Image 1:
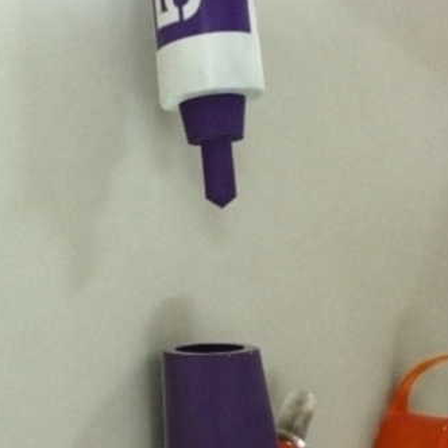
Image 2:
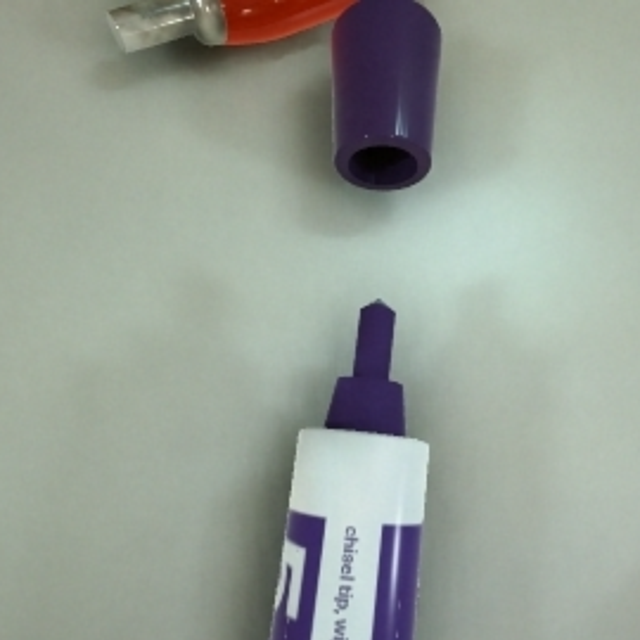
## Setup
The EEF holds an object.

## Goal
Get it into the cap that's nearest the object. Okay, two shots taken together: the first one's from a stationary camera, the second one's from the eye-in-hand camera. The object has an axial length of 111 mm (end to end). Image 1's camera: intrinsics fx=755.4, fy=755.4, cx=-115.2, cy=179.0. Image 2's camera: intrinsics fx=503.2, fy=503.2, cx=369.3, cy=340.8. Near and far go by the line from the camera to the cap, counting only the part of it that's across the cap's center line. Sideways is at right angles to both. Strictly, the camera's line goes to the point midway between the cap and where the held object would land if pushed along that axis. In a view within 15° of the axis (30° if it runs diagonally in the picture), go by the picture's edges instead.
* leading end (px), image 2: x=379, y=298
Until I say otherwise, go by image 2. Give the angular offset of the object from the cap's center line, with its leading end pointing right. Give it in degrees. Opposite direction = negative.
4
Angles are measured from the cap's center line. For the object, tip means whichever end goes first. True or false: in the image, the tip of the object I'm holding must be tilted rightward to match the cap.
False
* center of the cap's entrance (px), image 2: x=382, y=166
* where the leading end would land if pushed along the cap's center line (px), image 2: x=383, y=148
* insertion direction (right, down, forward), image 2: [0.03, -0.97, 0.23]
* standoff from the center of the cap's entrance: 24 mm
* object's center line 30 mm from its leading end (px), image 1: x=205, y=41
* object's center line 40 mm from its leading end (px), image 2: x=345, y=611
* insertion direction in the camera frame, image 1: [0.08, 0.99, -0.10]
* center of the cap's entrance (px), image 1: x=209, y=348
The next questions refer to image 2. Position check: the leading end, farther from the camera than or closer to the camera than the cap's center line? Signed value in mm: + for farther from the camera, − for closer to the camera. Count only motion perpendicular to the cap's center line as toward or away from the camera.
-5
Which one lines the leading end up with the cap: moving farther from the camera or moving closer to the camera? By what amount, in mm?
farther, 5 mm
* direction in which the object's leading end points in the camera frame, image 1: [0.03, 0.99, -0.16]
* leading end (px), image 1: x=222, y=208
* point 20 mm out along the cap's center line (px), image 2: x=379, y=285
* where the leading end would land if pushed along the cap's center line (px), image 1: x=239, y=348
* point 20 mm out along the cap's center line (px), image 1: x=195, y=232
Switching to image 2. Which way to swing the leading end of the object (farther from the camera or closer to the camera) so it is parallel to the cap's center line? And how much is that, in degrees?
closer, 1°
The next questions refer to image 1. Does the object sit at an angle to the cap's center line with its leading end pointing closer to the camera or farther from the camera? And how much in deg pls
closer, 4°
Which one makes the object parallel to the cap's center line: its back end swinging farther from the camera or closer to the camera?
closer
